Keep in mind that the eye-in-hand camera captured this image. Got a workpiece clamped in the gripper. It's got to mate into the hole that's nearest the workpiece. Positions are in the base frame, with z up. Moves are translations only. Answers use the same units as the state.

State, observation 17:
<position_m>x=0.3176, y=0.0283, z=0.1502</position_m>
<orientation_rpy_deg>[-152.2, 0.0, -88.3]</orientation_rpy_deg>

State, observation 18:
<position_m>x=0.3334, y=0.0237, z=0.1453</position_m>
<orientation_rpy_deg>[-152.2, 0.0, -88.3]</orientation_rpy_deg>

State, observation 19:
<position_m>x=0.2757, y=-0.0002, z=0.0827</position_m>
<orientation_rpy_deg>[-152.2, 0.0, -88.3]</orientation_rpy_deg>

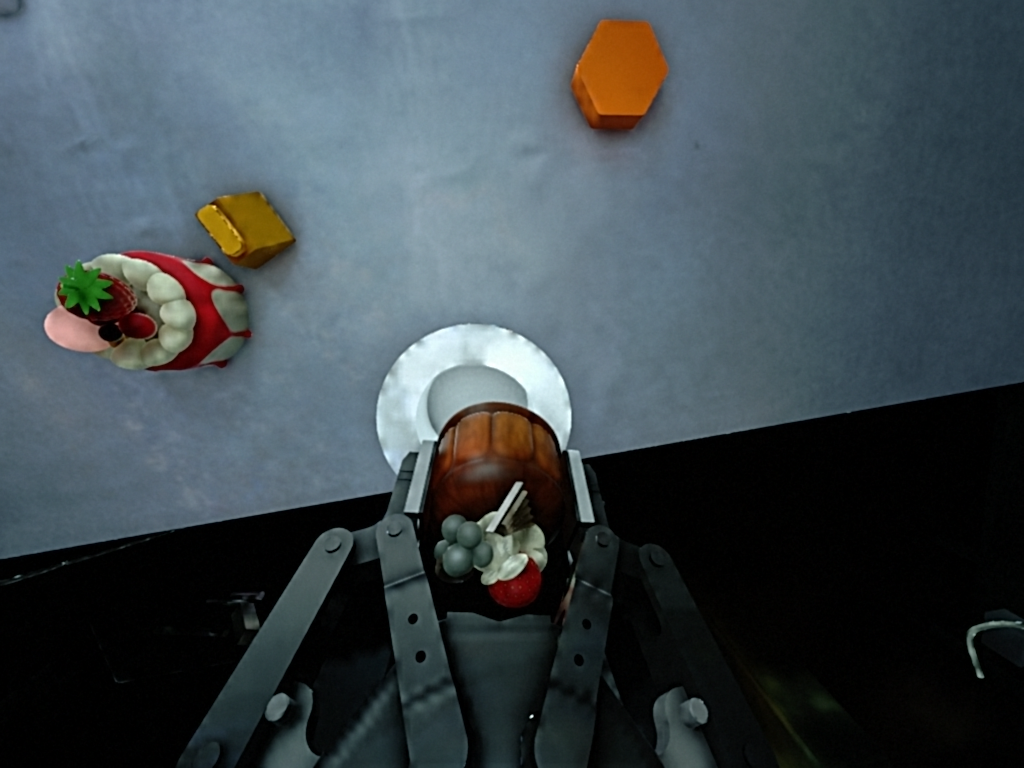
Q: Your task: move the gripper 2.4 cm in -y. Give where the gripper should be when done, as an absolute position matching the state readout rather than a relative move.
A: x=0.2757, y=-0.0242, z=0.0827

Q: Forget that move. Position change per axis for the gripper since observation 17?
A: x=-0.0419, y=-0.0285, z=-0.0675
